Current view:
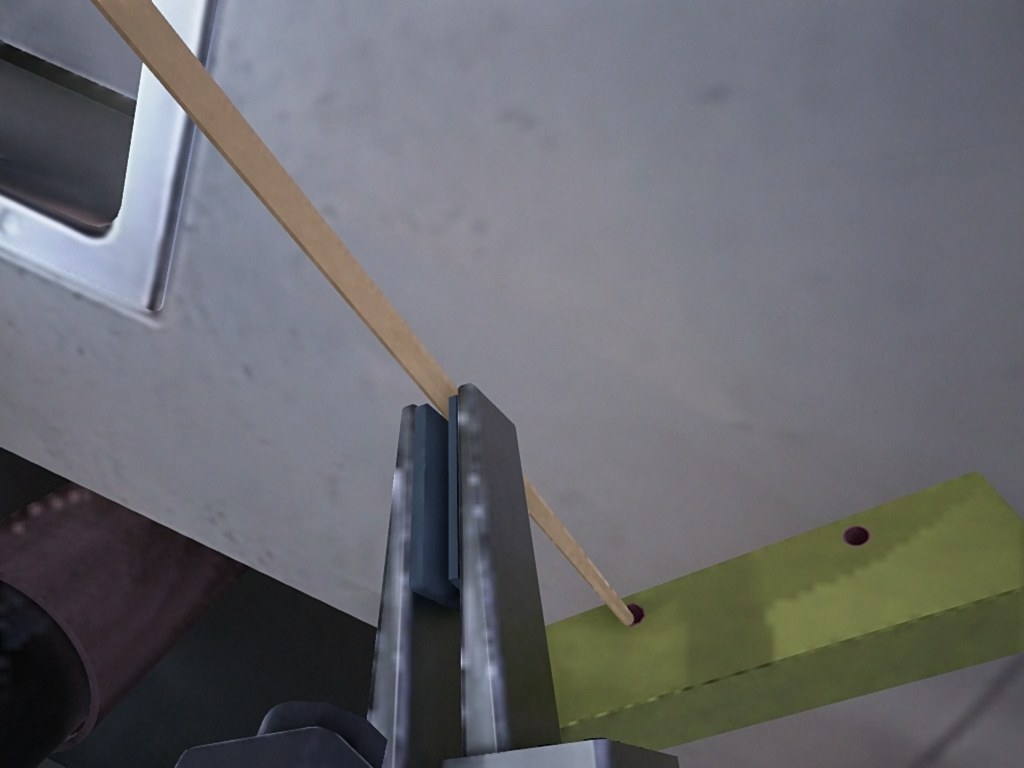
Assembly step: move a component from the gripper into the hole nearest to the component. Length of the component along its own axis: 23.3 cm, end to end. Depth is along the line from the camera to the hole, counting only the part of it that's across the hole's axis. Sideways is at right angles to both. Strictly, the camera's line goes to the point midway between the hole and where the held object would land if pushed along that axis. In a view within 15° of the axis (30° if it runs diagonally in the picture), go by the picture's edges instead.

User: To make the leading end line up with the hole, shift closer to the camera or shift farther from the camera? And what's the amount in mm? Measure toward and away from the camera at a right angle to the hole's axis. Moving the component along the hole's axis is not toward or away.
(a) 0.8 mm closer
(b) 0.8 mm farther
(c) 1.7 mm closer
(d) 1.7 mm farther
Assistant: b
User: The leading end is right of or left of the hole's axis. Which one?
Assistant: left
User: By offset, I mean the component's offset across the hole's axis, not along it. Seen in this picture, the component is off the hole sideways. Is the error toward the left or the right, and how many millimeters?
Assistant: Toward the left, 2.6 mm
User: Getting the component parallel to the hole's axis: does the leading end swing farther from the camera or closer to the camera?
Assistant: closer
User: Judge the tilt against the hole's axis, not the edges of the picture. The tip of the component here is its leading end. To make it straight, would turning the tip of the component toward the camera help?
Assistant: Yes
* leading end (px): [627, 617]
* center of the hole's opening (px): [634, 613]
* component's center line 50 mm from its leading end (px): [566, 543]
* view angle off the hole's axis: 41.2 deg
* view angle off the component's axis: 32.4 deg
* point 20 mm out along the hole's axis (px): [607, 580]
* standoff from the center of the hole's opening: 1.4 mm
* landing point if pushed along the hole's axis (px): [629, 620]
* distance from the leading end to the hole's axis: 2.8 mm
